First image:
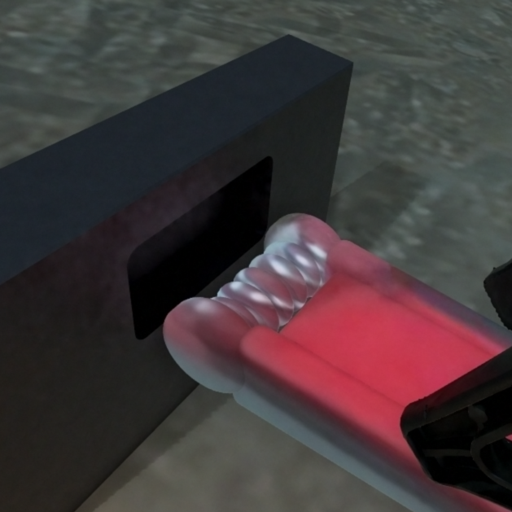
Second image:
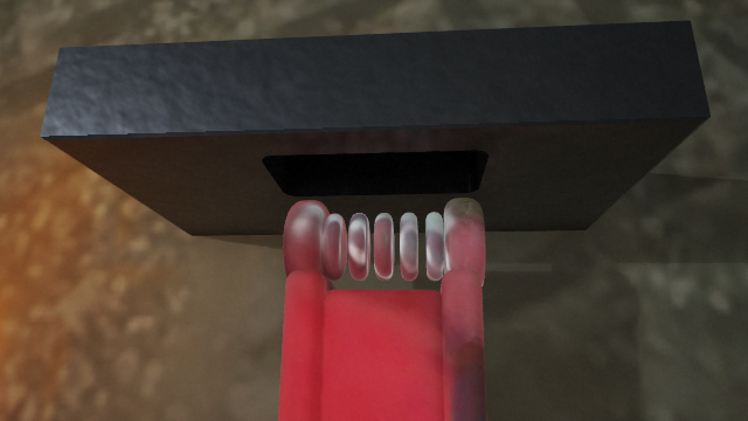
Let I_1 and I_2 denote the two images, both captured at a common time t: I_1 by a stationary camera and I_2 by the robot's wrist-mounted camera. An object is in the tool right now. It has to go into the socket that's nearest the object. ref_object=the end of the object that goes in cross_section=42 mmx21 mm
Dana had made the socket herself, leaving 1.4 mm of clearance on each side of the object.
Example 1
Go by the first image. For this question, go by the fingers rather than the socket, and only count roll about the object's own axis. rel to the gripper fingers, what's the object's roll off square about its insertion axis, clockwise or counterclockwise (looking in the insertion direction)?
counterclockwise
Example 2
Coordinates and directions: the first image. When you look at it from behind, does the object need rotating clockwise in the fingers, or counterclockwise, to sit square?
clockwise
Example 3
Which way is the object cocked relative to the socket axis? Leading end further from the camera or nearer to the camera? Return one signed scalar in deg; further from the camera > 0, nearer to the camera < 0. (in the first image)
-2
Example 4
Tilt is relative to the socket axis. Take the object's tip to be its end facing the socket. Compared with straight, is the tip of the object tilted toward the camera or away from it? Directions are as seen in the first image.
The tip is tilted 2° toward the camera.
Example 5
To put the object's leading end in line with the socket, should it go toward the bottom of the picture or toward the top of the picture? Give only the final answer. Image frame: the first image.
up
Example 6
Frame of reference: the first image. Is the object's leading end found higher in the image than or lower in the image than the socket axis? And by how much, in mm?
lower, 4.4 mm
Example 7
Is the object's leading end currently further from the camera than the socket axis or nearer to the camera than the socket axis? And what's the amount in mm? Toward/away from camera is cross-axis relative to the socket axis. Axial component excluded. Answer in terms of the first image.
further, 7.1 mm
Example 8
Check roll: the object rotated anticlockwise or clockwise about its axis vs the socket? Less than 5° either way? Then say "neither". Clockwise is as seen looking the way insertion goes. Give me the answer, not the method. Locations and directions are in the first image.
neither
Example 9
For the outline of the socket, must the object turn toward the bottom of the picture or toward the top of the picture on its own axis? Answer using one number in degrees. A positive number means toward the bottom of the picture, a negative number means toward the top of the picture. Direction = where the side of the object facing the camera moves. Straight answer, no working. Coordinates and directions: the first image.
-1
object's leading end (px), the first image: (223, 273)
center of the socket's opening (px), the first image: (209, 243)
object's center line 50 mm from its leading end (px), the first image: (421, 389)
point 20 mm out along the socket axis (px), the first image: (290, 285)
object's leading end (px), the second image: (385, 200)
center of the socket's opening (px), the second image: (376, 176)
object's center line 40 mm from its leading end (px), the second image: (384, 387)
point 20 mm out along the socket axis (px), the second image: (376, 268)
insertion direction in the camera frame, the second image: [0.01, -0.95, 0.31]
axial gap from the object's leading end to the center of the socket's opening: 2.8 mm
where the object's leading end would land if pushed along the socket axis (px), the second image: (385, 189)
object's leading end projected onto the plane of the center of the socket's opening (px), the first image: (213, 268)
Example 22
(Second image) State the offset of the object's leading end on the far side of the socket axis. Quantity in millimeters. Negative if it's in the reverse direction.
8.1
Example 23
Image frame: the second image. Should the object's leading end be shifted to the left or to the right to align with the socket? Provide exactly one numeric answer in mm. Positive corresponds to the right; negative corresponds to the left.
-2.0
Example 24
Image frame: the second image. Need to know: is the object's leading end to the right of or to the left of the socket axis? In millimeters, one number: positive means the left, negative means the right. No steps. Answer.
-2.0
